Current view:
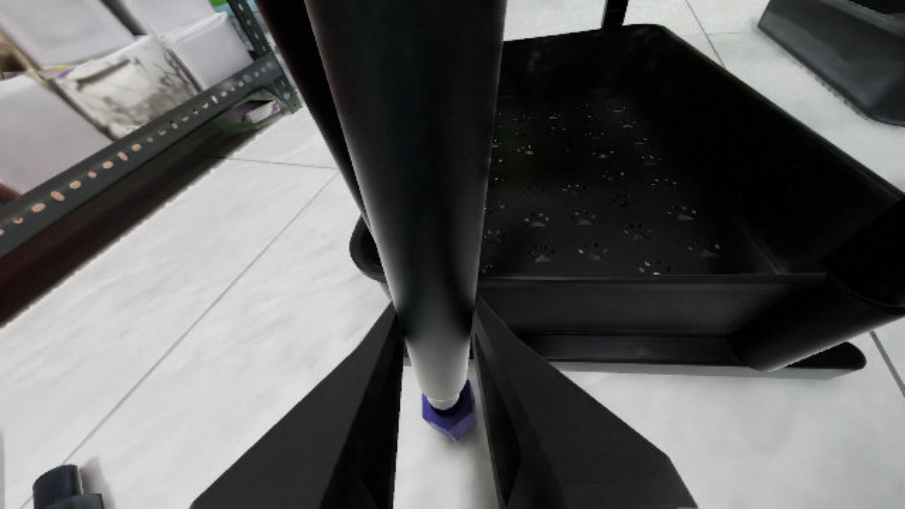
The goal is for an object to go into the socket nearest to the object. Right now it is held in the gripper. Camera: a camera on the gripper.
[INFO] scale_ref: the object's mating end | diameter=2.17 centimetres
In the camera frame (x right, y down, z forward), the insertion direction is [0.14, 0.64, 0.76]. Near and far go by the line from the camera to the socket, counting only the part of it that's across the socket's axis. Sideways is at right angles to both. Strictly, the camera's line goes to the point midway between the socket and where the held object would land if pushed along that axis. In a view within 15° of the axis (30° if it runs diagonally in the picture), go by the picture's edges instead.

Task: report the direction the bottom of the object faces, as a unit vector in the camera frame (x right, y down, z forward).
[0.00, 0.65, 0.76]

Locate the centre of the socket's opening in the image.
(446, 398)

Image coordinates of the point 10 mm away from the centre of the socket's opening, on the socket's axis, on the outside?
(443, 394)

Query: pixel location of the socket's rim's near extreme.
(455, 413)

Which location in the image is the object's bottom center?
(443, 391)

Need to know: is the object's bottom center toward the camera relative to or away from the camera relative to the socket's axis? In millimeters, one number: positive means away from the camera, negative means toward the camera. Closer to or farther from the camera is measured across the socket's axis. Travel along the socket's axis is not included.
0

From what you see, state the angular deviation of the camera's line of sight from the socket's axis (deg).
16.6°

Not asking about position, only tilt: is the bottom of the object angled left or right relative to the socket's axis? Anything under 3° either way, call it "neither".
left

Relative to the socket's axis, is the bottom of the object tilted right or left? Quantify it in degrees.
left, 6.9°

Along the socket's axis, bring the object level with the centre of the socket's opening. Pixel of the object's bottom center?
(446, 398)

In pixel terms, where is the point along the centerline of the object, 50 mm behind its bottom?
(440, 363)

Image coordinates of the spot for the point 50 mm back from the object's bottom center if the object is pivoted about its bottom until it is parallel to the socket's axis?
(427, 364)
